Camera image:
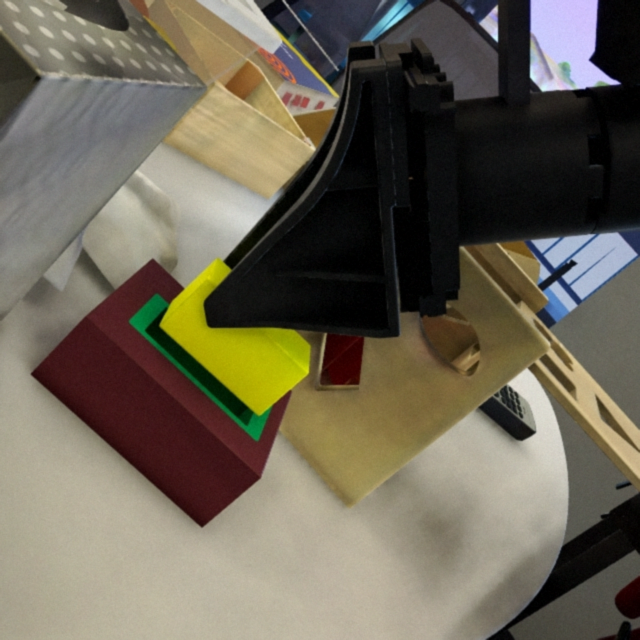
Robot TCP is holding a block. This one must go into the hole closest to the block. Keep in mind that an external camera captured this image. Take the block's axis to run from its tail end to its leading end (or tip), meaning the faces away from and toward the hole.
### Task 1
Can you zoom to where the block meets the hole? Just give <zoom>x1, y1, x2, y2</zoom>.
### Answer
<zoom>100, 240, 340, 480</zoom>
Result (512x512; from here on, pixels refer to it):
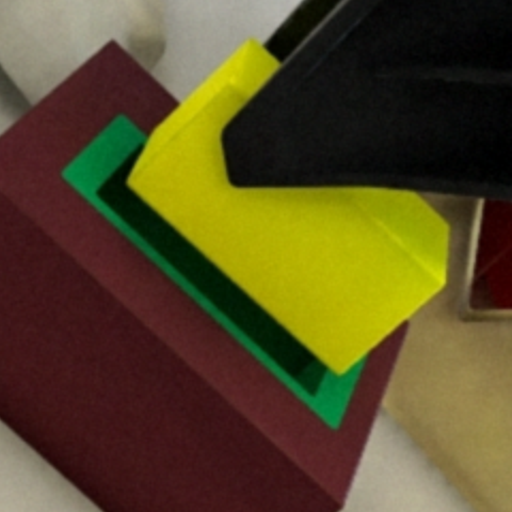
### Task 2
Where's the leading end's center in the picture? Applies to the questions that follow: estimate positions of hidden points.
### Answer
[243, 253]
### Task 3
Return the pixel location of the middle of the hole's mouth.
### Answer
[225, 266]
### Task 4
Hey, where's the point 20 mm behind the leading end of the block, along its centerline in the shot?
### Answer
[310, 191]
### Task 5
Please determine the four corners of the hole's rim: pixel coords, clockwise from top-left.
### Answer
[140, 142], [342, 333], [313, 398], [94, 193]
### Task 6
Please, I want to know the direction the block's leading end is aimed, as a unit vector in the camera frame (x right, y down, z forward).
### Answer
[-0.72, 0.64, 0.27]
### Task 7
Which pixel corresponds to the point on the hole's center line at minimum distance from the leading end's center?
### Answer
[241, 251]
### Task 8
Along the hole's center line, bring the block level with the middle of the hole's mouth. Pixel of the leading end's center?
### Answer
[226, 268]
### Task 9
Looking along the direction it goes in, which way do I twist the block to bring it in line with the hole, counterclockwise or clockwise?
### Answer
Twist it 5° clockwise.
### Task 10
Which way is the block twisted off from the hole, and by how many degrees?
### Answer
Counterclockwise, 5°
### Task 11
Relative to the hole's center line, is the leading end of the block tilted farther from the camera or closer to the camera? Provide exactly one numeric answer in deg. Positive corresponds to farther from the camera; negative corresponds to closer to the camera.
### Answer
-3
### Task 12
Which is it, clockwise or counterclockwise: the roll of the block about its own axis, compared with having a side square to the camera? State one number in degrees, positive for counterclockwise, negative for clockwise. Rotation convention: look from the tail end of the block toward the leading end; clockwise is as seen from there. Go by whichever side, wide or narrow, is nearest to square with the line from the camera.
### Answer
12
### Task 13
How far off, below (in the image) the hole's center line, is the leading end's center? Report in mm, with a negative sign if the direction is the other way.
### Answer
0.5
